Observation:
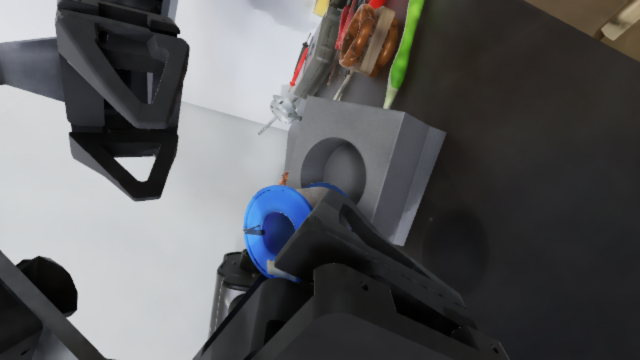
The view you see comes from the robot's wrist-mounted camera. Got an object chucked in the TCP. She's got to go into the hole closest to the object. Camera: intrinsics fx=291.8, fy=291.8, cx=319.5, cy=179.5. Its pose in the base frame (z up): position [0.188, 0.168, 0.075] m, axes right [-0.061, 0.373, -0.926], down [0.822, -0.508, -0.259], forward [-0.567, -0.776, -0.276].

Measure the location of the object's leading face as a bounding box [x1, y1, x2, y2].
[292, 182, 357, 258]

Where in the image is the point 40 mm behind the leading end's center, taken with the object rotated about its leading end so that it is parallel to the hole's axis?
(275, 227)

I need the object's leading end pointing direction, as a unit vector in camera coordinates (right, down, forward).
[0.55, -0.05, 0.83]

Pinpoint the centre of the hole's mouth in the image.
(330, 177)

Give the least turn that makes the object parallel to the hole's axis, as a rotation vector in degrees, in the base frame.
[2, -5, 2]

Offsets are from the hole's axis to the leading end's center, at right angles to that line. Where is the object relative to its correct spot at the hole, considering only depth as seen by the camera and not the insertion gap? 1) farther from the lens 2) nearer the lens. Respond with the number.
1

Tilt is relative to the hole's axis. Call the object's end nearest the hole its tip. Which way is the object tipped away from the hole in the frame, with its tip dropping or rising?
rising

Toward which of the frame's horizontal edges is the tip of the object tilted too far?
Toward the top edge

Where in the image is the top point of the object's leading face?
(319, 182)

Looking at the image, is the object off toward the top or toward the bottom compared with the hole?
It's off toward the bottom of the image.

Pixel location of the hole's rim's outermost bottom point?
(332, 217)

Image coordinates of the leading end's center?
(322, 220)

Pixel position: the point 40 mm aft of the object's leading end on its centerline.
(279, 234)

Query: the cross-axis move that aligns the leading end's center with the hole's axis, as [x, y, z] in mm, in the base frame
[-21.3, 15.9, 4.5]

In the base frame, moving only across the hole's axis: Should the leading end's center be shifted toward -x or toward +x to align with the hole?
-x

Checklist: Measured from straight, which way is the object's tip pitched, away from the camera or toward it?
The tip is pitched 3° away from the camera.

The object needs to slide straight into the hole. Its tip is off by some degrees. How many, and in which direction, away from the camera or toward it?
3 degrees, away from the camera.

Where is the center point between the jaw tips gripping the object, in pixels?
(314, 224)

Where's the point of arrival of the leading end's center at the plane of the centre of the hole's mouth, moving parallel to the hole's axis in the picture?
(325, 220)
